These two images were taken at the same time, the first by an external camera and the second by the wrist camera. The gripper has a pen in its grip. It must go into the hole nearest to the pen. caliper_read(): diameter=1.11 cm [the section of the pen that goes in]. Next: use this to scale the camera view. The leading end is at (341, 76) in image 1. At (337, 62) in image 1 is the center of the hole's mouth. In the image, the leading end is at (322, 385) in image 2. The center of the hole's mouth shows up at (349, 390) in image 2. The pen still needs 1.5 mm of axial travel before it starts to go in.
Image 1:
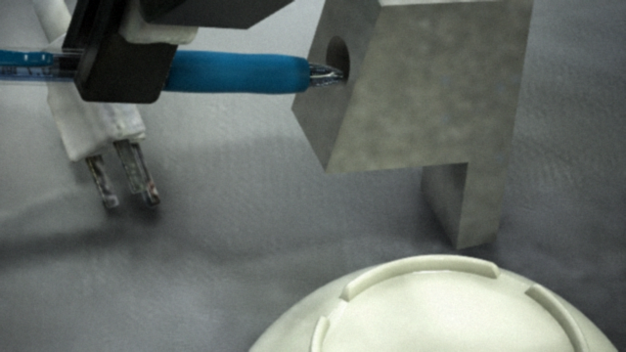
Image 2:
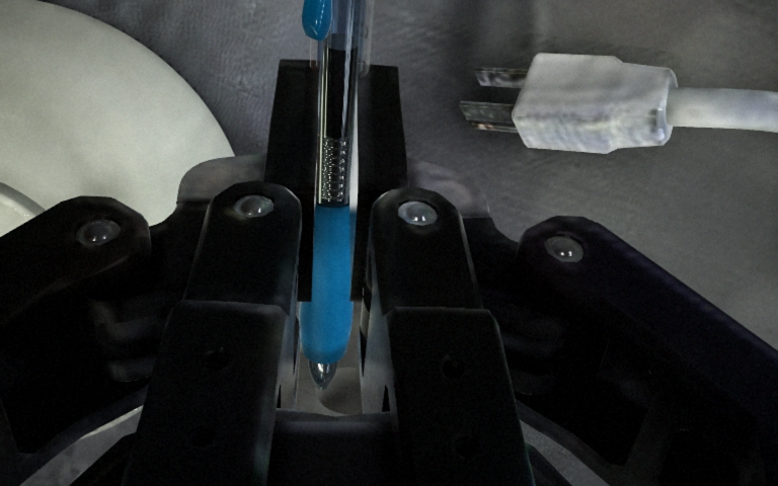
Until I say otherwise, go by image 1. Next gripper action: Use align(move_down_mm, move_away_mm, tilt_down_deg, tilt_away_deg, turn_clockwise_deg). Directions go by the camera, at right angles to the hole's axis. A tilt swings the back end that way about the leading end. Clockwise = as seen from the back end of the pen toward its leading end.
align(-3.9, 4.7, 5, 3, 0)
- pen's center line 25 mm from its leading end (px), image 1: (261, 73)
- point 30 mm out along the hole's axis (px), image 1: (239, 68)
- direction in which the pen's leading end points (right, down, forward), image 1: [0.88, 0.00, 0.48]
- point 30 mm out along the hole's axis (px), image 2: (354, 284)
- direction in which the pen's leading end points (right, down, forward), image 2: [-0.08, 0.76, 0.64]
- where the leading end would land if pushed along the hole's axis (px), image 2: (321, 390)
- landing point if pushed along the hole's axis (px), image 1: (346, 76)
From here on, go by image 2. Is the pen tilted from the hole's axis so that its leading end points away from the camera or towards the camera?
away
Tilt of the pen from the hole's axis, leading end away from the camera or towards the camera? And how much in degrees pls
5° away
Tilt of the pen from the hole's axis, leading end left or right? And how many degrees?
1° left
